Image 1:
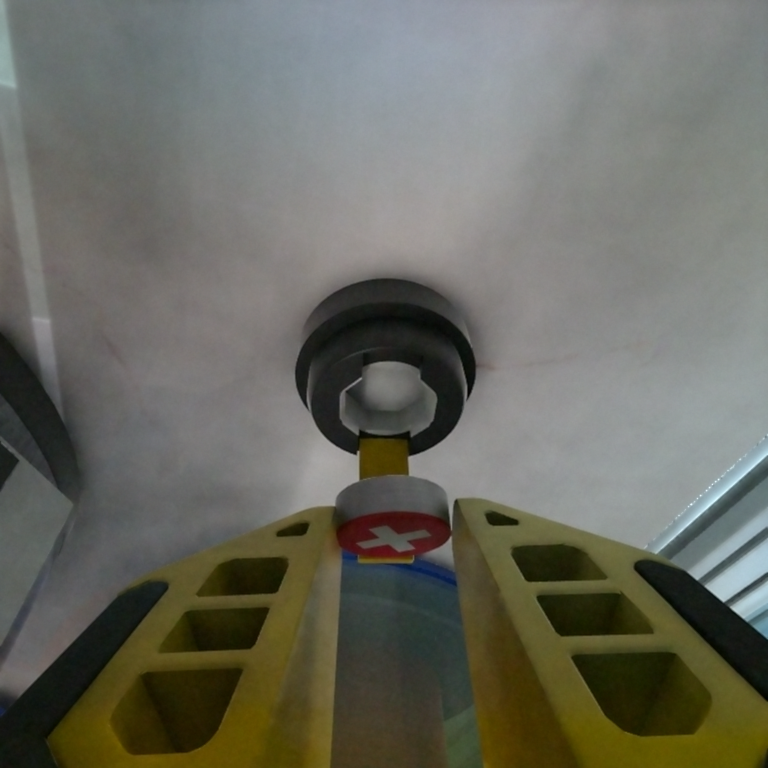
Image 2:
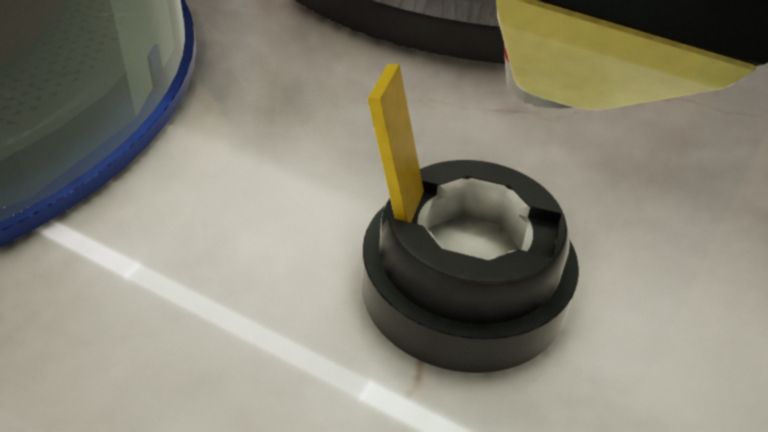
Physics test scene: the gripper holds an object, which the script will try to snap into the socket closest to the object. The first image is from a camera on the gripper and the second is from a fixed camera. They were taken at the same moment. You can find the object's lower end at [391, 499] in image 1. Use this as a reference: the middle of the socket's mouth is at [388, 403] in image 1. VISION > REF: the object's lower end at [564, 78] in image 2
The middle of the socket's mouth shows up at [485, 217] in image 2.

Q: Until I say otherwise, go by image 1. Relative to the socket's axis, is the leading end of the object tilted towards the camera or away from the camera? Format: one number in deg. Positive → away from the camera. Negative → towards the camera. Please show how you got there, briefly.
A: If it were straight, the object would be seen about 53° from end-on
It's seen about 66° from end-on
Its back end leans 66 - 53 = 13° away from the camera, so its leading end points towards the camera
Final answer: -13
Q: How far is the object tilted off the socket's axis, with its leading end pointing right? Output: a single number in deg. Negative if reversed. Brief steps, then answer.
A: Leading end at [391, 499]
10 mm back along its center line: [393, 550]
If it were straight, that would be at [394, 544]
The difference has a component of 0.7 px left
At about 5.44 px/mm, that's 0.7 / 5.44 = 0.1 mm
Its back end leans asin(0.1 / 10) = 1° that way, so its leading end points right
Final answer: 1
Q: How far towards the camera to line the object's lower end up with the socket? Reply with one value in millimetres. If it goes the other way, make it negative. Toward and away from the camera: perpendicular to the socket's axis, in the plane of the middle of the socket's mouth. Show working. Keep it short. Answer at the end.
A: Image 1: leading end at [391, 499], socket at [388, 403]
Image 2: leading end at [564, 78], socket at [485, 217]
Let g be the gap along the axis, d the offset away from image 1's camera, and s the offset to the right in image 1
s ≈ -0.7 mm
In image 1 it looks 18.8 mm out along the axis: 0.67 g + 0.74 d = 18.8
In image 2 it looks 9.7 mm across the axis (right is positive): -1.0 d + 0.06 s = 9.7
Solving: g = 38.8 mm, d = -9.7 mm
Final answer: -9.7
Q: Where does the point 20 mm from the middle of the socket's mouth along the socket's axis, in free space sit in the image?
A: [391, 460]
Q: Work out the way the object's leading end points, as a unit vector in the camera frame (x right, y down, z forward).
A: [-0.04, -0.80, 0.59]
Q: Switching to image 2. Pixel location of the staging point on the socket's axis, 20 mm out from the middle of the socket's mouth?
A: [498, 148]
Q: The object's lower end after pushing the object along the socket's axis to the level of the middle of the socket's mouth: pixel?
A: [527, 221]
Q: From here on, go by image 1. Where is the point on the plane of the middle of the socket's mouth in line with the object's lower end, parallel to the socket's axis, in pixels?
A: [383, 375]
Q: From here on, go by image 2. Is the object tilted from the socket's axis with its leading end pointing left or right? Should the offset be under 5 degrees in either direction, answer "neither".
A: right
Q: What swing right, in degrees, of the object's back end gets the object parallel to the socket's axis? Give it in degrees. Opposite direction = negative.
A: 13
